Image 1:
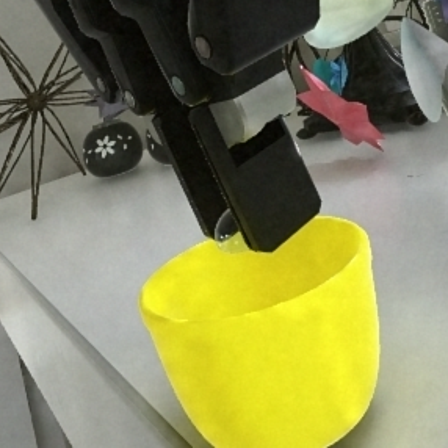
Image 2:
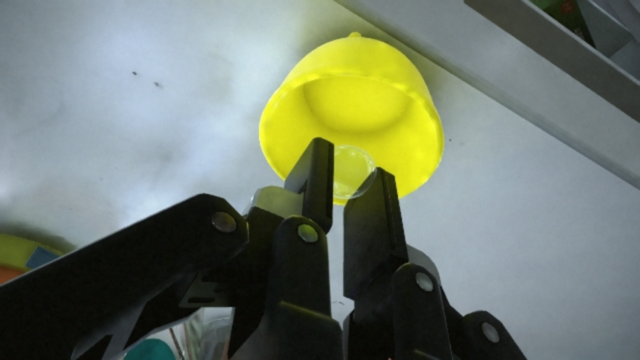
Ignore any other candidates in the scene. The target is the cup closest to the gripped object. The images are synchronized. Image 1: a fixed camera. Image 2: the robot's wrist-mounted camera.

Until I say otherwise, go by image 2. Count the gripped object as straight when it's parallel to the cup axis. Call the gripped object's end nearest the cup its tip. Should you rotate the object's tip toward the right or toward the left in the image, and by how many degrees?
Toward the right, 5.3°
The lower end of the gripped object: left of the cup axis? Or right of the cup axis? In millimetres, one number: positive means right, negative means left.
-0.2
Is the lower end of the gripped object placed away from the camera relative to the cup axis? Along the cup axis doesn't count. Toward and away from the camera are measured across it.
Yes
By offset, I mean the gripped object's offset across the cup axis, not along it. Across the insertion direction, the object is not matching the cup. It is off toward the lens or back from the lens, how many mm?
Back from the lens, 3.5 mm.
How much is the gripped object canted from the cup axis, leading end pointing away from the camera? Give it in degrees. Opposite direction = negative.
9.9
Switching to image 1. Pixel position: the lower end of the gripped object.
[254, 235]
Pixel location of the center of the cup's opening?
[251, 260]
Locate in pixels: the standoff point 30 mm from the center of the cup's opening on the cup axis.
[220, 142]
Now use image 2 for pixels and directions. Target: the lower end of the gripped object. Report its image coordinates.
[345, 167]
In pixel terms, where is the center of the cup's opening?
[348, 149]
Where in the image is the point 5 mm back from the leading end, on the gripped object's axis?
[345, 177]
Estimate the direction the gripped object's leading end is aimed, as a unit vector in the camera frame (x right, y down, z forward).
[0.04, -0.62, 0.79]
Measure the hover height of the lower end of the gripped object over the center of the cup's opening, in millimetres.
4.8 mm
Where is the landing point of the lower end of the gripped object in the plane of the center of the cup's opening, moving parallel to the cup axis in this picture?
[346, 156]
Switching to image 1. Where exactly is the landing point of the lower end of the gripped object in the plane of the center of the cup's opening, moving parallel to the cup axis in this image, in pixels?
[259, 254]
